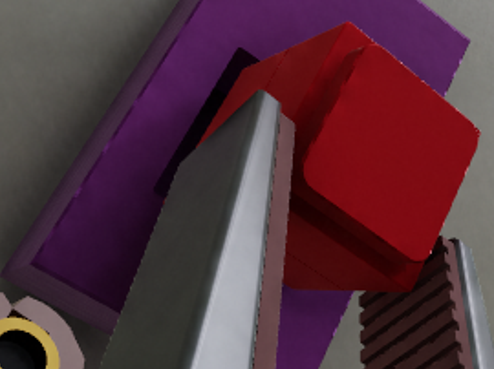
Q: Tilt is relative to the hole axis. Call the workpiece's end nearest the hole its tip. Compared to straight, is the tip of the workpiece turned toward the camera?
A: Yes
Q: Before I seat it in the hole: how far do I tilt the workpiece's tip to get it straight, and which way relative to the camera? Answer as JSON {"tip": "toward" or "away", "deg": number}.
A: {"tip": "away", "deg": 3}
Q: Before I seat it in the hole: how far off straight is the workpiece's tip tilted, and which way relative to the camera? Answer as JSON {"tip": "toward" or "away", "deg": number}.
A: {"tip": "toward", "deg": 3}
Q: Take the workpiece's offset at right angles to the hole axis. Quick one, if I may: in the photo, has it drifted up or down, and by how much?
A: Down, 3.0 mm
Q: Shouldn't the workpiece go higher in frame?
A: Yes
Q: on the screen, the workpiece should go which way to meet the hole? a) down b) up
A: b
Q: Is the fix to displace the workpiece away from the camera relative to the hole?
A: Yes
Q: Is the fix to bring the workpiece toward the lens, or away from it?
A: Away from the lens, 3.5 mm.
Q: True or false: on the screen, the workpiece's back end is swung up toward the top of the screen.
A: False
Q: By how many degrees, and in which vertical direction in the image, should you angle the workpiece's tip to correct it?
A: 4° down
